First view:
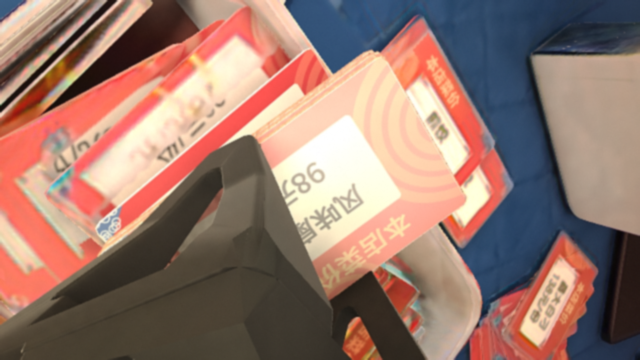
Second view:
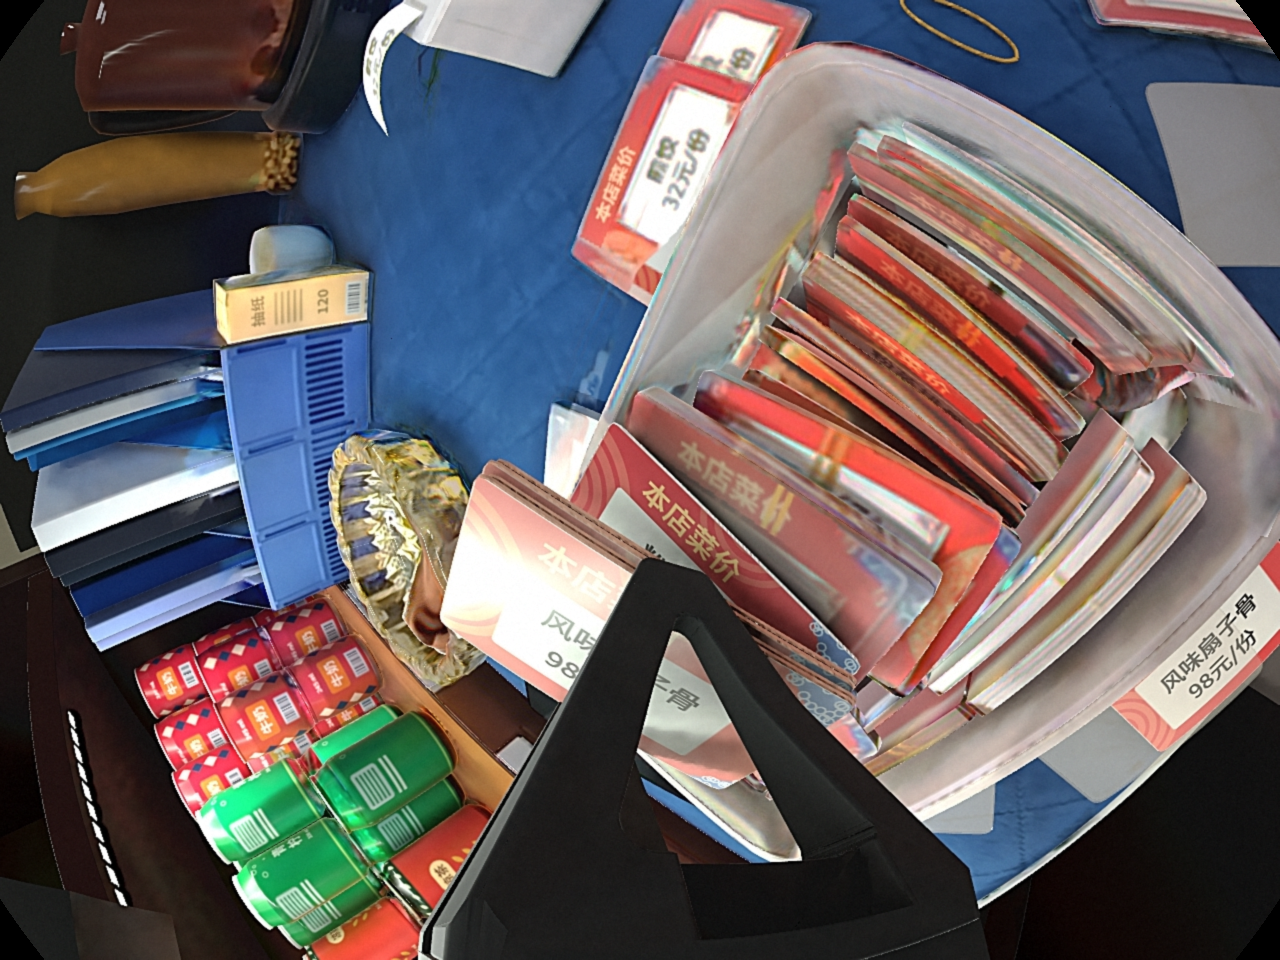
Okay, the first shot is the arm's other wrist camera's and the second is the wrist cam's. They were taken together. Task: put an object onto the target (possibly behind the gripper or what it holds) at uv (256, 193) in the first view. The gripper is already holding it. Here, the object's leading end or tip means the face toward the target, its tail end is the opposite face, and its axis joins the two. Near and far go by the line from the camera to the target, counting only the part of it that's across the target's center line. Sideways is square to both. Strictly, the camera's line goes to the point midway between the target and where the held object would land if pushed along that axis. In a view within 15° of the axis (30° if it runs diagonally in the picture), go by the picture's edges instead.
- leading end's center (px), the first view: [291, 215]
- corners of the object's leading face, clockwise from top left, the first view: [99, 245], [372, 45], [456, 190], [224, 358]
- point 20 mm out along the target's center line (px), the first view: [285, 208]
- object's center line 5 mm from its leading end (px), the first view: [296, 224]
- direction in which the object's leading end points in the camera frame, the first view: [-0.28, -0.41, 0.87]
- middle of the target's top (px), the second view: [680, 599]
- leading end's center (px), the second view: [630, 644]
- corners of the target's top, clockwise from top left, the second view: [611, 416], [866, 667], [737, 748], [544, 543]
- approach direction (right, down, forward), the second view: [0.59, -0.28, 0.75]
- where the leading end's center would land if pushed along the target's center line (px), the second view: [684, 599]
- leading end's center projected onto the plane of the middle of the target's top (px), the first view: [257, 197]
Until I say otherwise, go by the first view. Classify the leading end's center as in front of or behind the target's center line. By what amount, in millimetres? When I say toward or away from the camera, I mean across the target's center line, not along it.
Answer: behind, 0.8 mm
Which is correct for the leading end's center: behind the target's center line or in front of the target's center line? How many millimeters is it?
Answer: behind, 0.8 mm
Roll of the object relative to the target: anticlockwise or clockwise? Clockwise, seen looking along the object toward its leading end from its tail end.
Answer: anticlockwise
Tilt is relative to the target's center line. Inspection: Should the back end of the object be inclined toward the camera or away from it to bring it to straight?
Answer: The back end should be inclined 6.0° away from the camera.
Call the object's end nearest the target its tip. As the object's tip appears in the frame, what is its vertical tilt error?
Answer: Tip tilted up
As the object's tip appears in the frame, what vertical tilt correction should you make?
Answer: Tip tilted down
